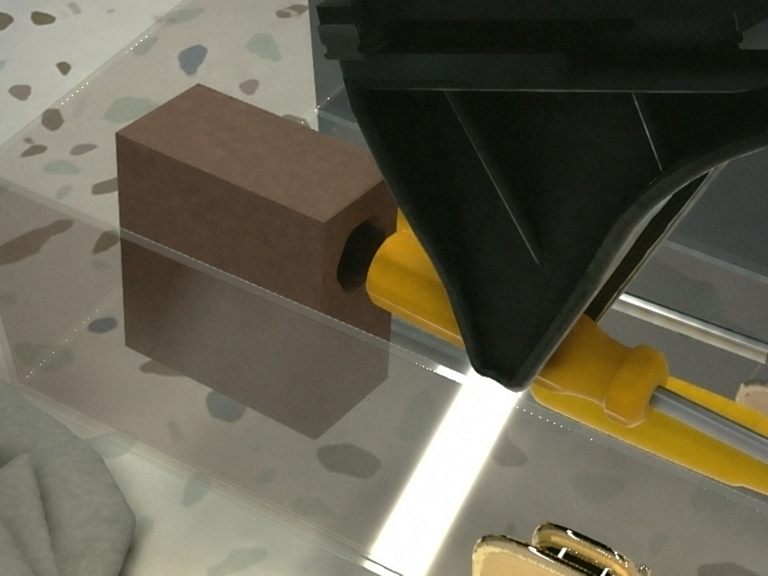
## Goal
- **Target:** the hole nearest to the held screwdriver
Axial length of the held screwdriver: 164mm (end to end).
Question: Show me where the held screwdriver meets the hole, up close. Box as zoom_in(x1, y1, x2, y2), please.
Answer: zoom_in(210, 60, 650, 500)
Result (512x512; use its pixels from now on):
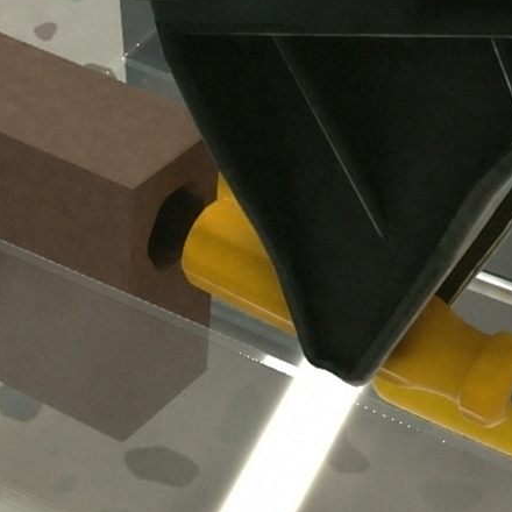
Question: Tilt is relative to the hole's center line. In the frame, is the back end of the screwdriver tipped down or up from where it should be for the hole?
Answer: down
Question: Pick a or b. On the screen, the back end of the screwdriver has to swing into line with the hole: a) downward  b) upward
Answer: b
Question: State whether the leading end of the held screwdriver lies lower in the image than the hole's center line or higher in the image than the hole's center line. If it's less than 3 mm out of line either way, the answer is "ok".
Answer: ok
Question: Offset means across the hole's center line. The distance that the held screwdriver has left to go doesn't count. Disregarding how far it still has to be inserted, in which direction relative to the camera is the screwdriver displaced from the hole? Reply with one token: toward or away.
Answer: toward
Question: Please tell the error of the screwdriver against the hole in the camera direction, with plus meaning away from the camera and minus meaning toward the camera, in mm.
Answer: -3.7 mm
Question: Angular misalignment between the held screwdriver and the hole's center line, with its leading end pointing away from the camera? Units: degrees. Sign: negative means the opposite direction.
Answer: -2
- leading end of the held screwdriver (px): [203, 237]
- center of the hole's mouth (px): [176, 226]
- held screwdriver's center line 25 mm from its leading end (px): [313, 290]
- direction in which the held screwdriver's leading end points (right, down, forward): [-0.82, -0.40, 0.41]
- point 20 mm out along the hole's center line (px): [262, 263]
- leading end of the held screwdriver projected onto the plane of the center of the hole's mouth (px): [168, 222]
